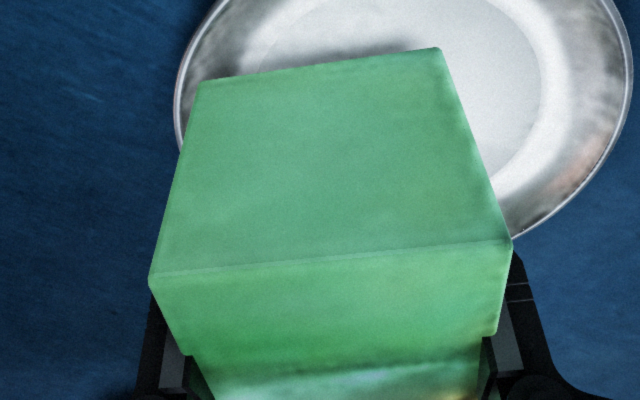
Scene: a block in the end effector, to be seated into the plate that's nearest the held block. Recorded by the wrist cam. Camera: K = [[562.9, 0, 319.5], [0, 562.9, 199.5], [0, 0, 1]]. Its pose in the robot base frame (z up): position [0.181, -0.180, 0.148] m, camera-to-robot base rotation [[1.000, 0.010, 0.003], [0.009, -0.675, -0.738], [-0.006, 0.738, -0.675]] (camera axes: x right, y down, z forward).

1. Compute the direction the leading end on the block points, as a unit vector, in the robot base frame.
[0.00, -0.08, -1.00]
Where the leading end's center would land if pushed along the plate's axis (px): [328, 146]
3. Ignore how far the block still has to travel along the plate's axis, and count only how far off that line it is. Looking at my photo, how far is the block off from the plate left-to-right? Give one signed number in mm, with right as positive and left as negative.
-21 mm
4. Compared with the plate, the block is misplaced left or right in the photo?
Left
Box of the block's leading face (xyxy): [194, 45, 441, 244]
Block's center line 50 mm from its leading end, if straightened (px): [329, 299]
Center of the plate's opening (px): [396, 144]
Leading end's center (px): [328, 160]
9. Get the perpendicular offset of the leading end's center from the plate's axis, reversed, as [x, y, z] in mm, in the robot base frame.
[21.3, 1.4, 0.0]
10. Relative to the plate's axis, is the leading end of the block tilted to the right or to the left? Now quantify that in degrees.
0 degrees
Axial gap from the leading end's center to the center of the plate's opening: 0.006 m
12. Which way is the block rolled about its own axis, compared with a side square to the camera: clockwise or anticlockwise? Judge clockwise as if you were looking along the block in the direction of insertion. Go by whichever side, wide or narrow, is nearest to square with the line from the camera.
Anticlockwise
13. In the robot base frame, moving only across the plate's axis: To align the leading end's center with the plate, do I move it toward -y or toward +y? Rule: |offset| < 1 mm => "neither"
+y
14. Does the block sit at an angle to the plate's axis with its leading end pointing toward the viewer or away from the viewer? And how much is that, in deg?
Away, 5 degrees
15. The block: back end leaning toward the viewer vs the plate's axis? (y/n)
Yes
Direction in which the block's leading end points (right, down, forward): [0.01, -0.68, 0.73]
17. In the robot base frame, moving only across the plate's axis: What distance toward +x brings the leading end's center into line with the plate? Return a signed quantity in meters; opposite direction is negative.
0.021
